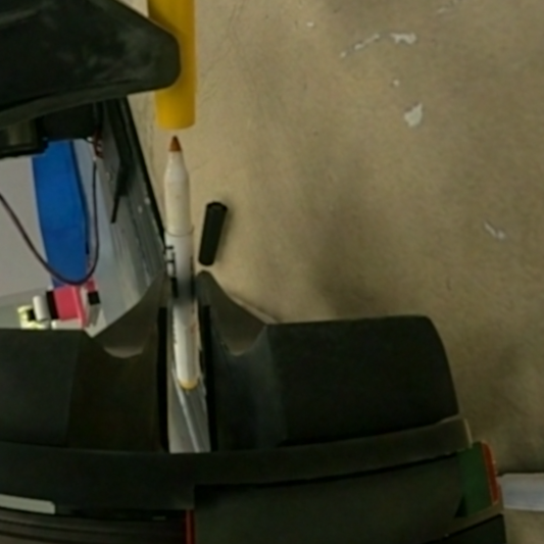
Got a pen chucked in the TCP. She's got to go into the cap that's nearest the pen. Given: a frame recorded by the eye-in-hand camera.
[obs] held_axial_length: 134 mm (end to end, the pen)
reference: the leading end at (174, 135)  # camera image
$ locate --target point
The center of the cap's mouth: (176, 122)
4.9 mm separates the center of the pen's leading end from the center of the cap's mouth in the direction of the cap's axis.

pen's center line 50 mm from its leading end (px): (181, 263)
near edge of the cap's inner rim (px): (176, 129)
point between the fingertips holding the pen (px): (183, 267)
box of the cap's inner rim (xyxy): [159, 117, 193, 129]
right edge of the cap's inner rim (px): (193, 122)
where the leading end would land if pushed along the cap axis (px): (174, 120)
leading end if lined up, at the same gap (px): (177, 138)

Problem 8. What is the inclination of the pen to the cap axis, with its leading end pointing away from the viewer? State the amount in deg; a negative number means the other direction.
-1

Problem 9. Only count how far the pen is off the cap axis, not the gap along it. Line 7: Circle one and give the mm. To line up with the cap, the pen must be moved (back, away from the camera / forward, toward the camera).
Forward, toward the camera, 2.3 mm

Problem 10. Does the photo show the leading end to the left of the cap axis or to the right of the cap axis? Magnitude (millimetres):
left, 0.6 mm
